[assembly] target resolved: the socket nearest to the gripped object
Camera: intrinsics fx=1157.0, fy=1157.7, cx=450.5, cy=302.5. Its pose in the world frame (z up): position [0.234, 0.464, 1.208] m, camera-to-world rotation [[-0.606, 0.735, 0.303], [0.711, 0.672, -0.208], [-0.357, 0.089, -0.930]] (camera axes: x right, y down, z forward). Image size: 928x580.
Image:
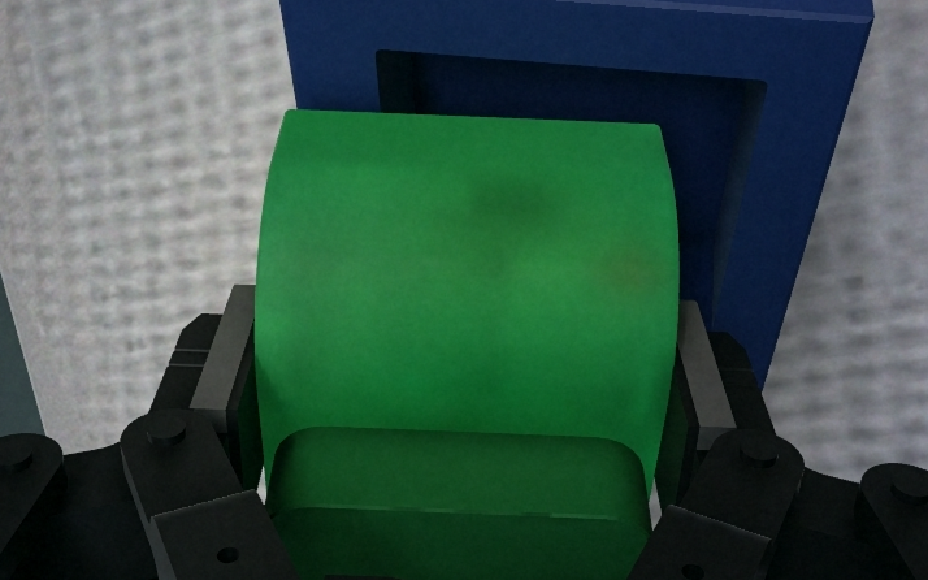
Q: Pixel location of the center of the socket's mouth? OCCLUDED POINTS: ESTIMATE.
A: (558, 205)
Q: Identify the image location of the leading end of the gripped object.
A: (465, 269)
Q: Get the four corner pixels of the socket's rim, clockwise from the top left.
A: (374, 48), (768, 80), (711, 334), (398, 300)
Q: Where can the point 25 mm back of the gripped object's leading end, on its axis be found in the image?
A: (462, 359)
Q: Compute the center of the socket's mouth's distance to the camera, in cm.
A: 21.3 cm
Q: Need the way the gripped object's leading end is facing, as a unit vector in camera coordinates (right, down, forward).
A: [0.02, -0.61, 0.79]
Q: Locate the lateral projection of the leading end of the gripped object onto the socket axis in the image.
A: (550, 259)
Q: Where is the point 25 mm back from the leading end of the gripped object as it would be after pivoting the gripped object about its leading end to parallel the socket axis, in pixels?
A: (441, 379)
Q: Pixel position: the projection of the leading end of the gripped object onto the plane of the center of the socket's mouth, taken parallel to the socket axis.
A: (476, 215)
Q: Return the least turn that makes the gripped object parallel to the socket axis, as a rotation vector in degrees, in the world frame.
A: [-1, 12, -8]
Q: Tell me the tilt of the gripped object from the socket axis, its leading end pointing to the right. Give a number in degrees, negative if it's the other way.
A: -7
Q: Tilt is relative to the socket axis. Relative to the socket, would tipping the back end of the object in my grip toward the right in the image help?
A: No
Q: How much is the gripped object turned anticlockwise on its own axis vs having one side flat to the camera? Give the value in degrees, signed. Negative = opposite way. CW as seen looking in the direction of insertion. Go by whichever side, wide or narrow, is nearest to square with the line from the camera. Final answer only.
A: -1
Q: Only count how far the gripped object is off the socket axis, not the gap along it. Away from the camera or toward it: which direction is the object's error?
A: Away from the camera.
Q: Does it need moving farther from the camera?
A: No.
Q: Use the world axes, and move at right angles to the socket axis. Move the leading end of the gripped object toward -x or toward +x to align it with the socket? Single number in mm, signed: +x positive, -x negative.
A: -11.9
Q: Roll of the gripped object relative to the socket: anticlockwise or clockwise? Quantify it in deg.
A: 2° clockwise
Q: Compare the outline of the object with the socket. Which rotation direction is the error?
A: Clockwise
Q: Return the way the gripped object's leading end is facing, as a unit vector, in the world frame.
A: [-0.23, -0.56, -0.80]
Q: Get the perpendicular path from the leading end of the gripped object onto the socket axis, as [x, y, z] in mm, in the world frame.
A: [-11.9, 10.8, -0.2]
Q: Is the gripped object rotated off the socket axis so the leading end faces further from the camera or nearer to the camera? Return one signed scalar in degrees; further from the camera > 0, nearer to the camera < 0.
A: +13
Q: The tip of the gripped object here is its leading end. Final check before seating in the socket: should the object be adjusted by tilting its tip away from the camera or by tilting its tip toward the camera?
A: It should be adjusted by tilting its tip 13° toward the camera.
